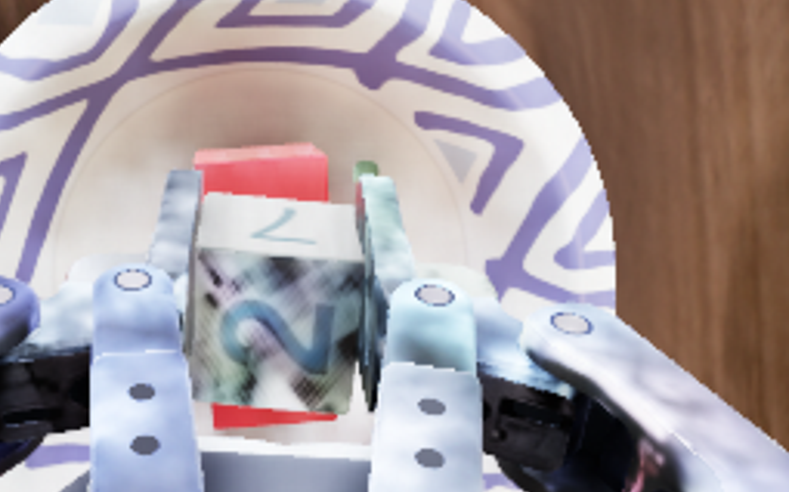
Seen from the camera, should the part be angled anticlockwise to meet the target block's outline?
Yes
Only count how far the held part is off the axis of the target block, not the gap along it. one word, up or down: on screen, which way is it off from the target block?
up
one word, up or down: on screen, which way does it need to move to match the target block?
down
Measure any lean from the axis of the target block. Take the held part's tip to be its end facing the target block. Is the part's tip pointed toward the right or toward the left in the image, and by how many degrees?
Toward the right, 4°
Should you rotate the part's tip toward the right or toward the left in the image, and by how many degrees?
Toward the left, 4°
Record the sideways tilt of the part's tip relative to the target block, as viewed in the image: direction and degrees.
Right, 4°
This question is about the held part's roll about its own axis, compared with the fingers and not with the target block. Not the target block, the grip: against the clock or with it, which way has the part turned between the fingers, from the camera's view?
with
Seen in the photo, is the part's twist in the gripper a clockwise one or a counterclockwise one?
It's a clockwise twist.
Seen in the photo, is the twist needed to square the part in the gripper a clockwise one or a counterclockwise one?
It's a counterclockwise twist.
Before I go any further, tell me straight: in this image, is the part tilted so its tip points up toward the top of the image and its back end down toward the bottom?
Yes
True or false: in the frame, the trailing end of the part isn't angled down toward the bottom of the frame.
False
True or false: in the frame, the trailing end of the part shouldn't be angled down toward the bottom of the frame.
True
